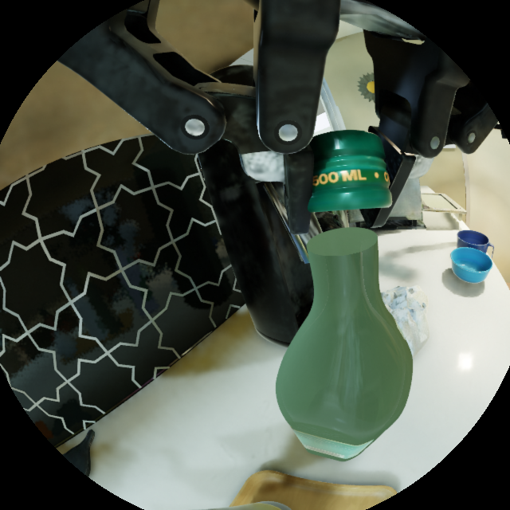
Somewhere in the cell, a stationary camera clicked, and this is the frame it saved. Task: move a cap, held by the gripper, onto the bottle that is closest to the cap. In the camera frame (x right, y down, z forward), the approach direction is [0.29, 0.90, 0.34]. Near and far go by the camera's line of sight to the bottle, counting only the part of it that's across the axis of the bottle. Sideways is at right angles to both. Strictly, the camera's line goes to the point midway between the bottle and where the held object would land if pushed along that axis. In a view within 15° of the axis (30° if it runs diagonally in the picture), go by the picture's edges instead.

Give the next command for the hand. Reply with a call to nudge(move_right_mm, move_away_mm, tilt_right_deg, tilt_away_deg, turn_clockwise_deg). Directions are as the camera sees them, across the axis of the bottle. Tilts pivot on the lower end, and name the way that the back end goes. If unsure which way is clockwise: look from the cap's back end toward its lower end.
nudge(-4.2, -4.9, -4, -12, 0)
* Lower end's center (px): [349, 209]
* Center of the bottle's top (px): [341, 239]
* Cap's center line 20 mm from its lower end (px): [340, 153]
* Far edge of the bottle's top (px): [341, 227]
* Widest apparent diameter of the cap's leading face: 87 px
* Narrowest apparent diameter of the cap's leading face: 2 px
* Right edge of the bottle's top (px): [377, 235]
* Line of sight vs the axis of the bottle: 69 degrees
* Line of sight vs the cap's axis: 89 degrees
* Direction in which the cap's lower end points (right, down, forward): [0.14, 0.97, 0.19]
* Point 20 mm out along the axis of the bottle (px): [330, 180]
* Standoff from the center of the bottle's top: 0.89 cm
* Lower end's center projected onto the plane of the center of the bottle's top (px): [352, 233]
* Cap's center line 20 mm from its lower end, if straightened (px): [336, 152]
